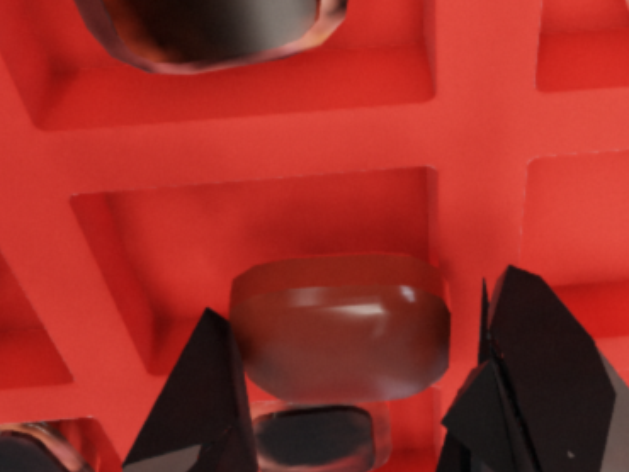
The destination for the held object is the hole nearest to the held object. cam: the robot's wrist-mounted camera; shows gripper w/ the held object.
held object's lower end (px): (342, 305)
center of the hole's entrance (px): (276, 285)
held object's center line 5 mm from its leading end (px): (343, 334)
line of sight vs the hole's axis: 57°
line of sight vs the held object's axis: 64°
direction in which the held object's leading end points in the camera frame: [-0.02, -0.77, 0.64]
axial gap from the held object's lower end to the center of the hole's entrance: 2.8 mm
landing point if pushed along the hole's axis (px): (341, 290)
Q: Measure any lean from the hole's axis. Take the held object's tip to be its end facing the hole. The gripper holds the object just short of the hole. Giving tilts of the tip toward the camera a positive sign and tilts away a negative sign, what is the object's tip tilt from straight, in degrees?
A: +6°
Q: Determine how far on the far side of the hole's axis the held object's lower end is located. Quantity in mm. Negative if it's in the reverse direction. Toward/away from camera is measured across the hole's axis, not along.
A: 2.6
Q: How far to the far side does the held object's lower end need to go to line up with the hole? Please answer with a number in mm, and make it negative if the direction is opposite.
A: -2.6
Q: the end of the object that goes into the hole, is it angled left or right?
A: right
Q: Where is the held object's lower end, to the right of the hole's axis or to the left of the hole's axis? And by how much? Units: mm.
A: right, 10.3 mm
